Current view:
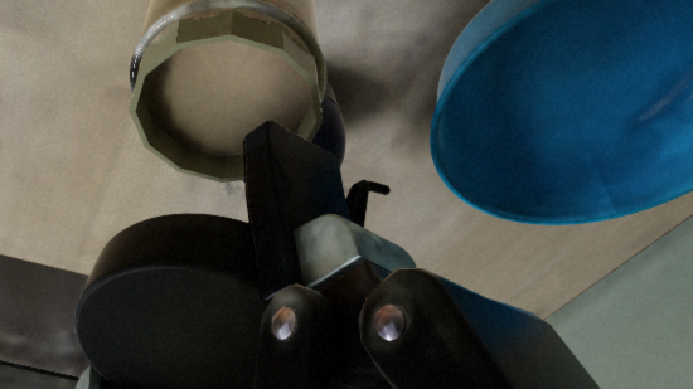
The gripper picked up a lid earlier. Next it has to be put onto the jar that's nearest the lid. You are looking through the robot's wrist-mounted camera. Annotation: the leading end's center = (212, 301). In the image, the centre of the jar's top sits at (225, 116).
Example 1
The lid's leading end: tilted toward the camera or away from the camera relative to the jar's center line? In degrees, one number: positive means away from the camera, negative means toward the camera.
6.0

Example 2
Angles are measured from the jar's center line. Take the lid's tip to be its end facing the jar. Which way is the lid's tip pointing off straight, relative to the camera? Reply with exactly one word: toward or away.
away

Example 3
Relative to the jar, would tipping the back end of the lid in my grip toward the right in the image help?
Yes

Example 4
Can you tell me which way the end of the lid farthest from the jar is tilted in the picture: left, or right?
Left

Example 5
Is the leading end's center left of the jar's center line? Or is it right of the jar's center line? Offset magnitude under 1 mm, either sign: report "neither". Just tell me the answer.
neither

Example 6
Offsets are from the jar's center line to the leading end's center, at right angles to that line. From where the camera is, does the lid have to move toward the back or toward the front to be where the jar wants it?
front
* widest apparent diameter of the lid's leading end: 244 px
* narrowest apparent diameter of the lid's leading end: 154 px
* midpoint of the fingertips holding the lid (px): (206, 201)
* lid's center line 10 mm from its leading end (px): (201, 342)
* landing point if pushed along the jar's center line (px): (220, 171)
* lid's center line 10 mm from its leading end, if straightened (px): (209, 346)
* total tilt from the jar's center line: 10.3°
